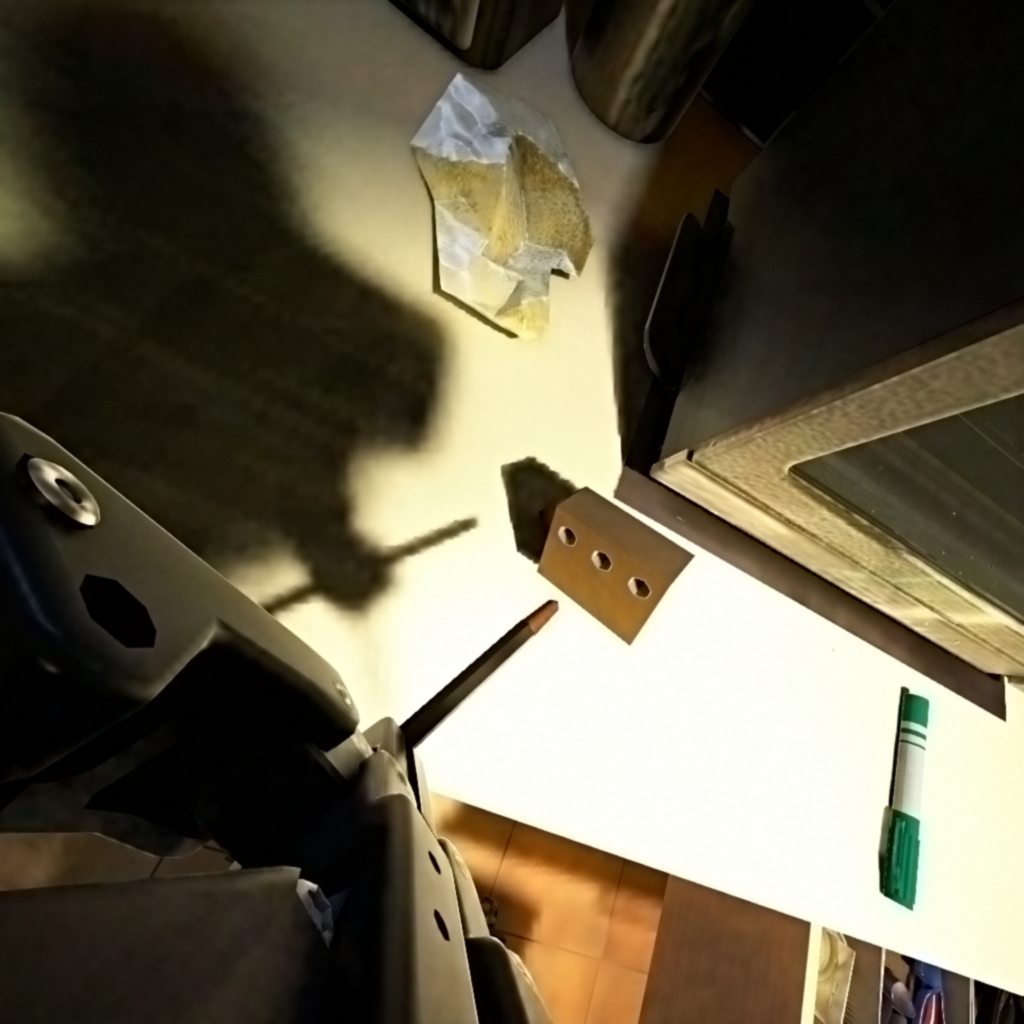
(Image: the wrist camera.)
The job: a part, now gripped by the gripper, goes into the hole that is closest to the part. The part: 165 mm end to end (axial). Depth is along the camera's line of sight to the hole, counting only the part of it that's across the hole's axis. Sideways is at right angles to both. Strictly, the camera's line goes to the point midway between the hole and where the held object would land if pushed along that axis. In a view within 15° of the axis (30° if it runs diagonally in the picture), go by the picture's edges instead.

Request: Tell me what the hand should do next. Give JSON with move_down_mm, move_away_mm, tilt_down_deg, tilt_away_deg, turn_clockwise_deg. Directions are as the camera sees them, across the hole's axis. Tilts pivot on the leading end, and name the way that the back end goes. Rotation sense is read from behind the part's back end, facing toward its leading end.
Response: {"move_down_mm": -0.2, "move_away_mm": 4.1, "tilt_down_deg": 0, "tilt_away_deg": -1, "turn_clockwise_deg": 0}
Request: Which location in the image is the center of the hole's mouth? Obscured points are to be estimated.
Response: (601, 560)
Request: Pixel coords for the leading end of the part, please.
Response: (558, 600)
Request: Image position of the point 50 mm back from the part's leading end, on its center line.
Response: (458, 691)
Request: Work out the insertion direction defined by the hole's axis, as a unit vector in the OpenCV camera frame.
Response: [0.67, -0.42, 0.61]
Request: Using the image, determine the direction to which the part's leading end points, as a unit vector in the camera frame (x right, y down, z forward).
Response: [0.68, -0.42, 0.60]
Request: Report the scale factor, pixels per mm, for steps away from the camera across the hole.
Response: 1.6
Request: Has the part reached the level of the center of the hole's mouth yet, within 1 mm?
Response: No
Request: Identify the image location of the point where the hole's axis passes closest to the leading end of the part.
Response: (553, 604)
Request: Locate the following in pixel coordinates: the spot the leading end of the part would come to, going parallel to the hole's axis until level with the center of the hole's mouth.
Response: (606, 556)
